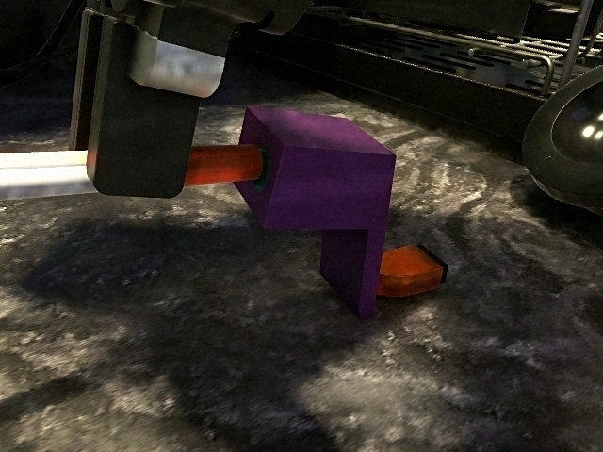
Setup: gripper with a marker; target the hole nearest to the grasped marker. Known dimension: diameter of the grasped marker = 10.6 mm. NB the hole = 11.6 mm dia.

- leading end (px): (254, 162)
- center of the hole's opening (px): (259, 168)
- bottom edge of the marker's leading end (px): (254, 179)
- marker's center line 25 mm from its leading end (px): (172, 166)
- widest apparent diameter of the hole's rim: 39 px
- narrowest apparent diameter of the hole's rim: 16 px
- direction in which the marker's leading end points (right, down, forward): [0.80, -0.13, 0.59]
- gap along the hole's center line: 2.0 mm
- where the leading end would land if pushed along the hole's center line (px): (260, 162)

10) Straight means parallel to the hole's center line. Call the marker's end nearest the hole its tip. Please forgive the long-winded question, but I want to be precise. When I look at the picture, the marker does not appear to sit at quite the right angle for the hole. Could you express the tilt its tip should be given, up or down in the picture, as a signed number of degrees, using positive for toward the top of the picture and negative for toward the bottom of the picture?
-6°

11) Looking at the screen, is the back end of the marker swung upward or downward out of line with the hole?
downward

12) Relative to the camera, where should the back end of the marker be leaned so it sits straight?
Away from the camera

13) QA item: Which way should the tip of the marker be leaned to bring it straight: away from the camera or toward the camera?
The tip should be leaned 9° toward the camera.
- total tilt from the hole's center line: 11 degrees
